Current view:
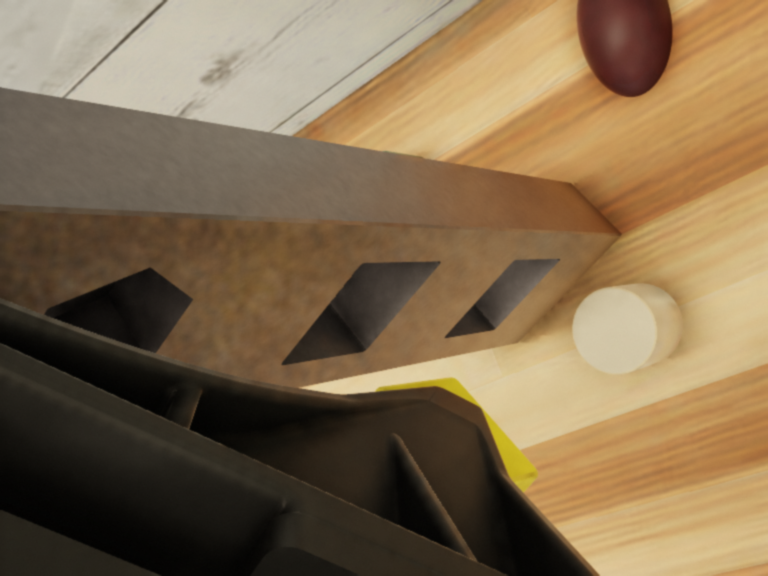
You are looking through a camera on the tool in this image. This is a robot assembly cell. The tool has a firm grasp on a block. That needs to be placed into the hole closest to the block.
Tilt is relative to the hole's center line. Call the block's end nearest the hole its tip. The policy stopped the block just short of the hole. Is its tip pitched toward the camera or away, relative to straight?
Its tip is pitched away from the camera.
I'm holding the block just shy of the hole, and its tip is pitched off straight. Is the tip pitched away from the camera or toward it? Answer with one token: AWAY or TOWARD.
AWAY
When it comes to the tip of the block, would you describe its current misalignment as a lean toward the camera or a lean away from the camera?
Away
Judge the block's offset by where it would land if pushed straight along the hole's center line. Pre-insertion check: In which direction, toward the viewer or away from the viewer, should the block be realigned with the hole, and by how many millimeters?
Away from the viewer, 13.7 mm
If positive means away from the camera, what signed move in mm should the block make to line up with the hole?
+13.7 mm
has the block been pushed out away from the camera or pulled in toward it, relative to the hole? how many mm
pulled in toward the camera, 13.7 mm
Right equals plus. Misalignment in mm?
-12.9 mm
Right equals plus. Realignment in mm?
12.9 mm
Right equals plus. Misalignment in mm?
-12.9 mm
